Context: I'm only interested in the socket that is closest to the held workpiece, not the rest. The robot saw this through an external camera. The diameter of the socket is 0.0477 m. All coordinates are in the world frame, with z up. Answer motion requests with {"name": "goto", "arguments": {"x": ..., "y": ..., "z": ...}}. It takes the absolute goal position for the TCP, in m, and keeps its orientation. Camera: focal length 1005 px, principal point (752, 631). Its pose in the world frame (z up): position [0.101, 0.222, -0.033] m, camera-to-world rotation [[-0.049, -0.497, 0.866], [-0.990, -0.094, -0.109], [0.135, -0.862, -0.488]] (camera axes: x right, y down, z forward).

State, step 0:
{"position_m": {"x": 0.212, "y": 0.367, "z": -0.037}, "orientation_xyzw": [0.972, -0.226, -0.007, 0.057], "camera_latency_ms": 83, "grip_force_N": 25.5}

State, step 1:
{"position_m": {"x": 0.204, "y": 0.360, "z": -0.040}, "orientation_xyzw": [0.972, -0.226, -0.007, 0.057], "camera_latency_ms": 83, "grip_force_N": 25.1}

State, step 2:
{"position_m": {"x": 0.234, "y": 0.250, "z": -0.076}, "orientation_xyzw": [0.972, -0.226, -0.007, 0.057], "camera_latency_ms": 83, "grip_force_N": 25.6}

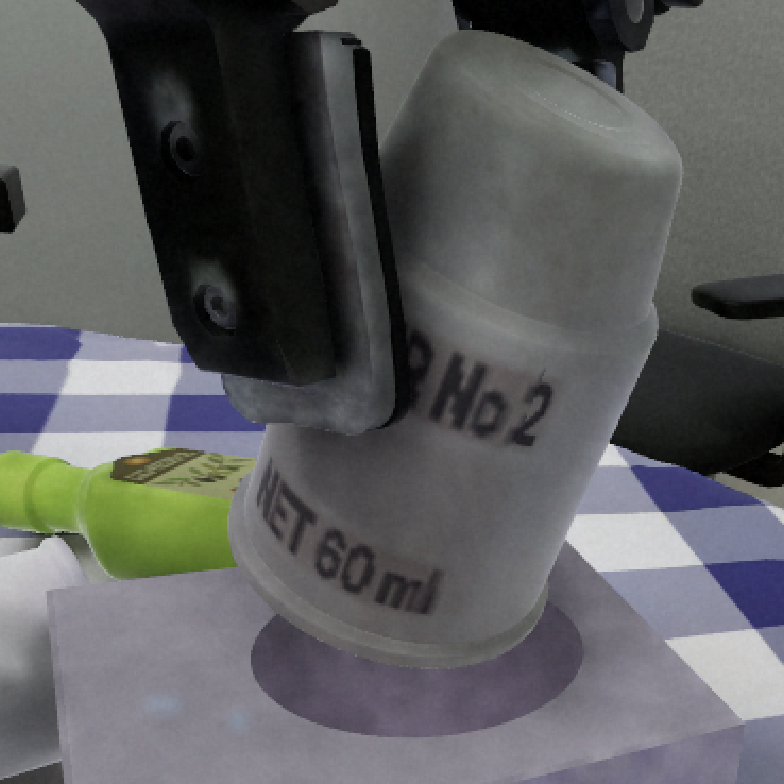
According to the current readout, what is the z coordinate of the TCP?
-0.076
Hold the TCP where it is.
{"name": "goto", "arguments": {"x": 0.234, "y": 0.250, "z": -0.076}}
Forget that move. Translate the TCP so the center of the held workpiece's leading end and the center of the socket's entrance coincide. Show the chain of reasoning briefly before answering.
Now at {"x": 0.234, "y": 0.250, "z": -0.076}
Move by {"x": -0.004, "y": -0.005, "z": -0.013}
x: 0.234 - 0.004 = 0.230
y: 0.250 - 0.005 = 0.245
z: -0.076 - 0.013 = -0.089
Final answer: {"name": "goto", "arguments": {"x": 0.230, "y": 0.245, "z": -0.089}}
